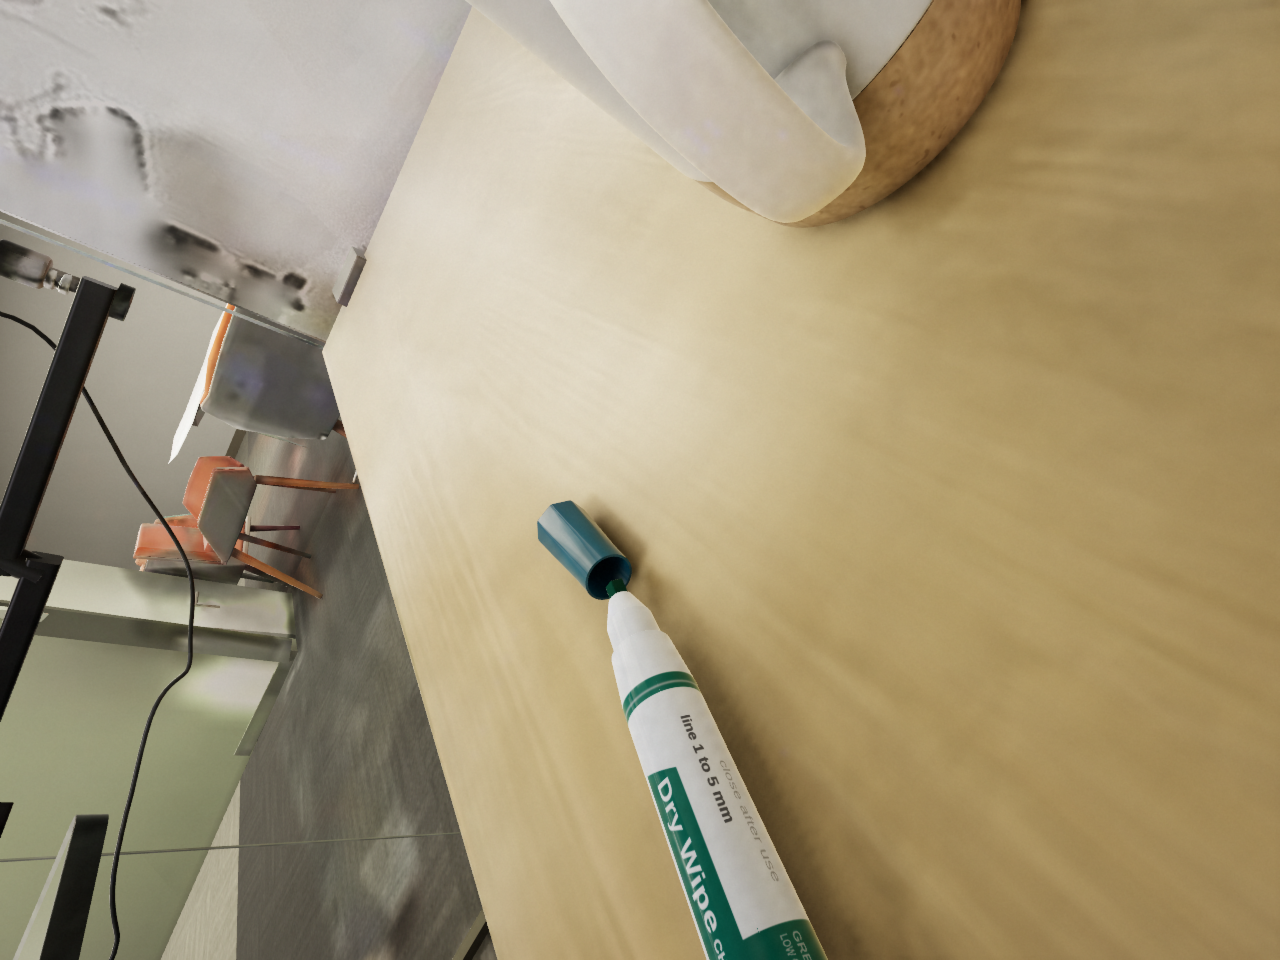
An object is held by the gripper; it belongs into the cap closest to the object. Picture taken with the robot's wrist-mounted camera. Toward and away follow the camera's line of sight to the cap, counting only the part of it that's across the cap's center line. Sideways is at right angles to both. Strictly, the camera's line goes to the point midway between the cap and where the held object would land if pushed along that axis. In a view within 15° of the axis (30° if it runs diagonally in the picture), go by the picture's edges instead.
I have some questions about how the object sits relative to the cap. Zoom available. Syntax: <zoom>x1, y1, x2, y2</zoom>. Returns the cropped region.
<zoom>560, 520, 700, 660</zoom>
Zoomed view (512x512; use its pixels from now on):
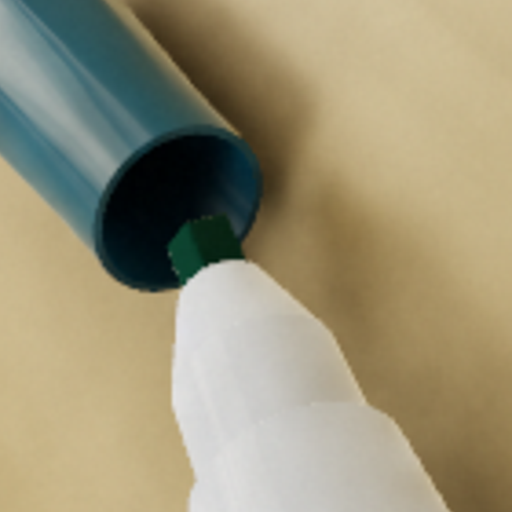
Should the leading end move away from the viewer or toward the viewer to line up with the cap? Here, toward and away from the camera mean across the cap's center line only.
Away
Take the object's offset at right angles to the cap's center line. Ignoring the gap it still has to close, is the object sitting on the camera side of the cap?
Yes
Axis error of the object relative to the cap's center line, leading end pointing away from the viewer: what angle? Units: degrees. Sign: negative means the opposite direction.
-5
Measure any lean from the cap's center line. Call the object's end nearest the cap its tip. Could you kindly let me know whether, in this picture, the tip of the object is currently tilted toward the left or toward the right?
The tip is tilted toward the right.
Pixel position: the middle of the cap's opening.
[179, 209]
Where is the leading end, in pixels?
[201, 220]
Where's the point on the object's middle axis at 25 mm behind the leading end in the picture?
[310, 485]
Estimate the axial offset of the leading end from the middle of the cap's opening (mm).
5.3 mm
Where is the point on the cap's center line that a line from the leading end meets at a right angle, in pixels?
[211, 244]
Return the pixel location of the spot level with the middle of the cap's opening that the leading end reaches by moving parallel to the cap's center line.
[170, 185]
